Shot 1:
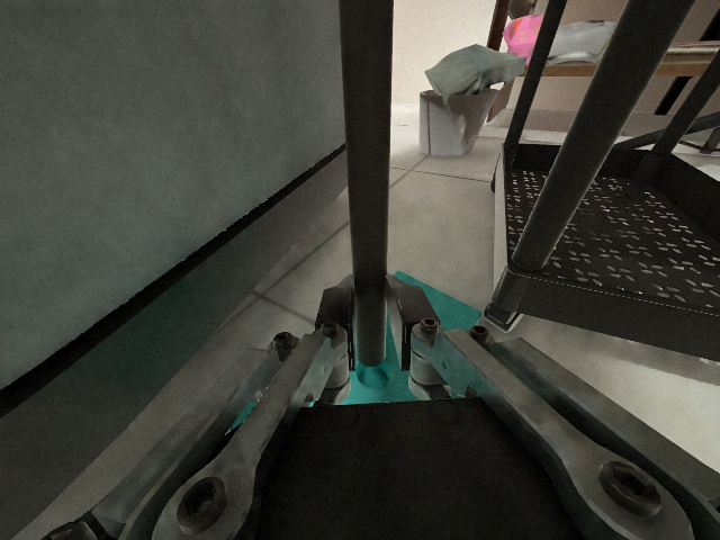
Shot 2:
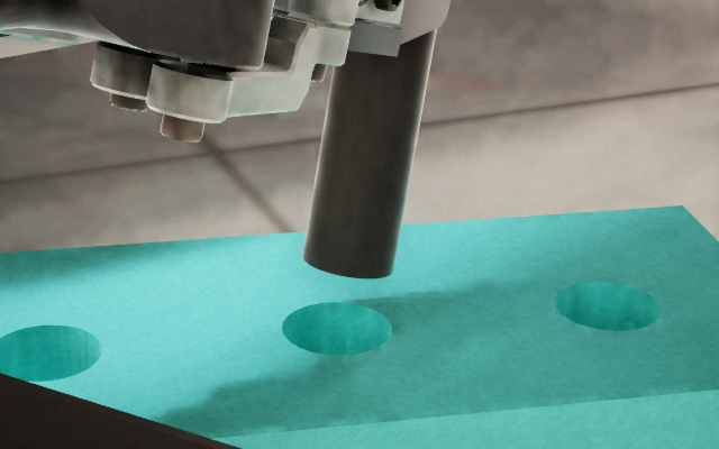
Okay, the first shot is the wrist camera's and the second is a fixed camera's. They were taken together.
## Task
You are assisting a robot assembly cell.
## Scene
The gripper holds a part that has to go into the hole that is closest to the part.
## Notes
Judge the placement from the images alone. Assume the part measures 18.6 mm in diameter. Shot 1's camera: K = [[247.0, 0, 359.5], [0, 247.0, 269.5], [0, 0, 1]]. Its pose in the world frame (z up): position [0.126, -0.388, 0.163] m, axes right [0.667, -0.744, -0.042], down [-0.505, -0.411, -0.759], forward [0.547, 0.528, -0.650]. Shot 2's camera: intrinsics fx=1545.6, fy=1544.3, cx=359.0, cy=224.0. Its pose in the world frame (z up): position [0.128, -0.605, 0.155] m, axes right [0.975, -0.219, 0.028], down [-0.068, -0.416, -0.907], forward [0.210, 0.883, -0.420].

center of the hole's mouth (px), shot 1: (372, 371)
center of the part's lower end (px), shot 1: (370, 355)
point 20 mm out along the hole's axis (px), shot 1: (372, 355)
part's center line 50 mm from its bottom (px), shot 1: (370, 290)
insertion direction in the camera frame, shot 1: [0.04, 0.76, 0.65]
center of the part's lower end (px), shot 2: (347, 264)
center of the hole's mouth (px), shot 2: (337, 327)
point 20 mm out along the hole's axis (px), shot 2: (339, 239)
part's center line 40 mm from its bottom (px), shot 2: (380, 71)
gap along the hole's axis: 12.5 mm
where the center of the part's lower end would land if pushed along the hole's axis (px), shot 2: (346, 318)
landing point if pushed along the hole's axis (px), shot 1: (371, 365)

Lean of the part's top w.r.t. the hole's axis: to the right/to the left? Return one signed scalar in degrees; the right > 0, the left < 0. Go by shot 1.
0

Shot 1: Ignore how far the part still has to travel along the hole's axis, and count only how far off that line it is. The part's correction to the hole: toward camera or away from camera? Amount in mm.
Toward camera, 4.4 mm.

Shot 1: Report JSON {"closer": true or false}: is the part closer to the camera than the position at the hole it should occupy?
{"closer": false}

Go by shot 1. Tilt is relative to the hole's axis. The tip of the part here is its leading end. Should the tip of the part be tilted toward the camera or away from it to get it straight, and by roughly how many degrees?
Away from the camera, 13°

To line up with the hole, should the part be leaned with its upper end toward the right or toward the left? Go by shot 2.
Its upper end should be leaned toward the left.
